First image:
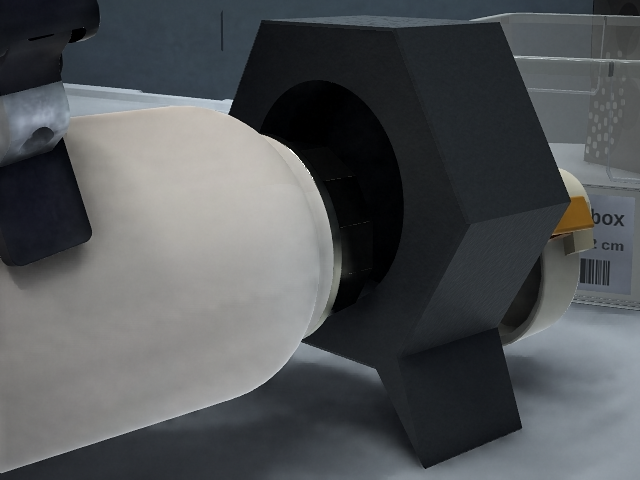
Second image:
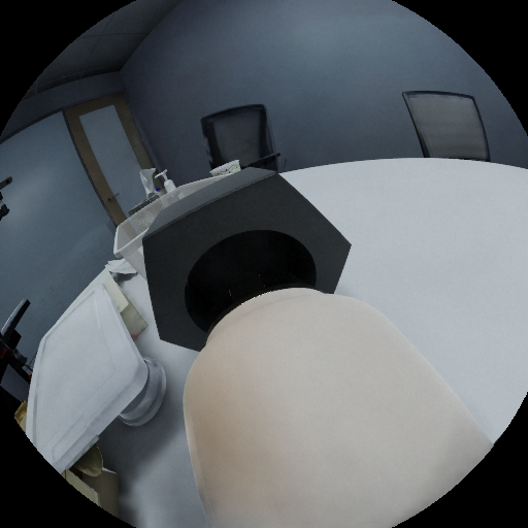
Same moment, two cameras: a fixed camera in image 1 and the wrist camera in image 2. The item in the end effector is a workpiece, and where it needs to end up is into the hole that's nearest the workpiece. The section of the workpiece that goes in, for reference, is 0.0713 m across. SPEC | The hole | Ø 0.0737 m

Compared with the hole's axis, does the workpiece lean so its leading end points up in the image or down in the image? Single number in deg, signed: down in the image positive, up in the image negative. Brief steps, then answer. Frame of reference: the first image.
Leading end at (312, 229)
50 mm back along its center line: (188, 255)
If it were straight, that would be at (188, 254)
The difference has a component of 1.4 px down in the image
At about 3.31 px/mm, that's 1.4 / 3.31 = 0.4 mm
Its tail end leans asin(0.4 / 50) = 0° that way
Answer: 0

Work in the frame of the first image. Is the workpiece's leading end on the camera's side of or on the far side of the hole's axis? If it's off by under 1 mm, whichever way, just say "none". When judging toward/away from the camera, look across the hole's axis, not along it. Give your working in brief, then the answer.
The first image: leading end at (312, 229), hole at (323, 192)
The second image: leading end at (263, 315), hole at (255, 296)
Let g be the gap along the axis, d the offset away from the first image's camera, and s the offset downward in the first image
s ≈ 11.1 mm
In the first image it looks 5.7 mm out along the axis: 0.75 g + 0.66 d - 0.01 s = 5.7
In the second image it looks -0.1 mm across the axis (right is positive): -0.94 d + 0.35 s = -0.1
Solving: g = 4.0 mm, d = 4.2 mm
Answer: far side

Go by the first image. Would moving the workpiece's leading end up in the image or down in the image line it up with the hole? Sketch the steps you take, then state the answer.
Leading end at (312, 229), hole at (323, 192)
Gap along the axis ≈ 4.1 mm
Pushed straight in, it lands at (321, 227)
Its miss has a component of 33.5 px down in the image
Scale that way ≈ 3.02 px/mm
Offset = 33.5 / 3.02 = 11.1 mm
Answer: up
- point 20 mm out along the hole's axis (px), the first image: (276, 201)
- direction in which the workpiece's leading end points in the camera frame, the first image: [0.74, -0.17, 0.65]
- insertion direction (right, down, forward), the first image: [0.74, -0.16, 0.65]
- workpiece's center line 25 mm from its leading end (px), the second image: (278, 349)
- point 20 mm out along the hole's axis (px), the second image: (266, 322)
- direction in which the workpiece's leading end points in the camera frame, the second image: [-0.30, -0.48, 0.82]
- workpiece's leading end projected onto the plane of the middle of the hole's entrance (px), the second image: (261, 310)
